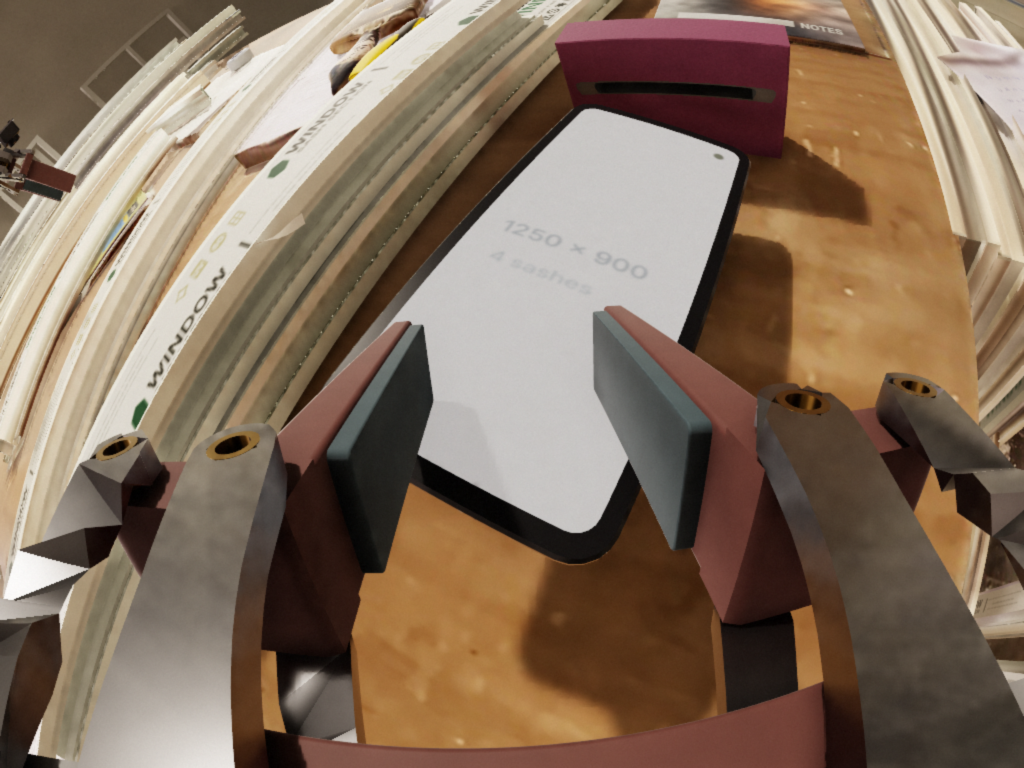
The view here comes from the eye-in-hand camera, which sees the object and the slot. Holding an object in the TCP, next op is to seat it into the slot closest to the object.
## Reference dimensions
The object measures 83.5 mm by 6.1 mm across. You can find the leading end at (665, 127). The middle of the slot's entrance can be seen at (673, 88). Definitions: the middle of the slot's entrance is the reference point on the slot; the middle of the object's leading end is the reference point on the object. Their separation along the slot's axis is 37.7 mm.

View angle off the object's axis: 28 degrees
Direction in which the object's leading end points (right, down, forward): [0.48, -0.77, 0.42]
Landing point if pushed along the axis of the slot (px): (673, 88)
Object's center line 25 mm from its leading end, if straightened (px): (658, 160)
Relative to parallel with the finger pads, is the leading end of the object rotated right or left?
Right
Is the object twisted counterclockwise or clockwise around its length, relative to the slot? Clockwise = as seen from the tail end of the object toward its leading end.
Clockwise
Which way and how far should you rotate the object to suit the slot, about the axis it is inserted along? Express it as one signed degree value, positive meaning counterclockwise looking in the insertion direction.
+13°
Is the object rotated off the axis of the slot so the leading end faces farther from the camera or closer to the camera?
Farther
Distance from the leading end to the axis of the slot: 0.3 mm
